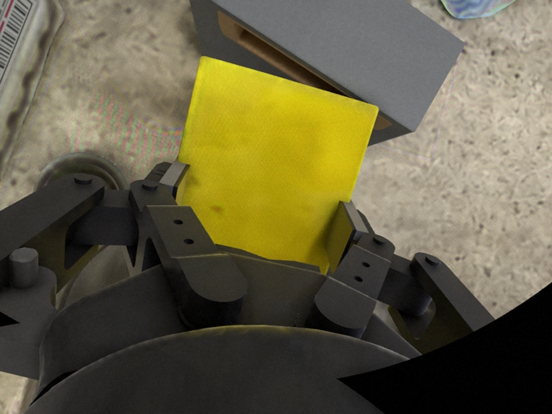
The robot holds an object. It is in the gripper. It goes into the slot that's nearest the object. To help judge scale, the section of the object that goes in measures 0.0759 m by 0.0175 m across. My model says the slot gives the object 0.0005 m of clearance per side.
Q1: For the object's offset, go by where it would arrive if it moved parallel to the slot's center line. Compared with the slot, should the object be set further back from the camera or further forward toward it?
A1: Further back
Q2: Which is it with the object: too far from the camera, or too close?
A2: Too close to the camera, 20.8 mm.
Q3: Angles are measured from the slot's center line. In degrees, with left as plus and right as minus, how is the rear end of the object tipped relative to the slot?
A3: -16°
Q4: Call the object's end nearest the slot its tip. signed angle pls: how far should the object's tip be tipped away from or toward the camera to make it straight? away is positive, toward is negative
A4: +14°
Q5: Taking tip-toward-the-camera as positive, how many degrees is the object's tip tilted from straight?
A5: 14 degrees
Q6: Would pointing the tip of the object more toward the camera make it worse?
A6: Yes
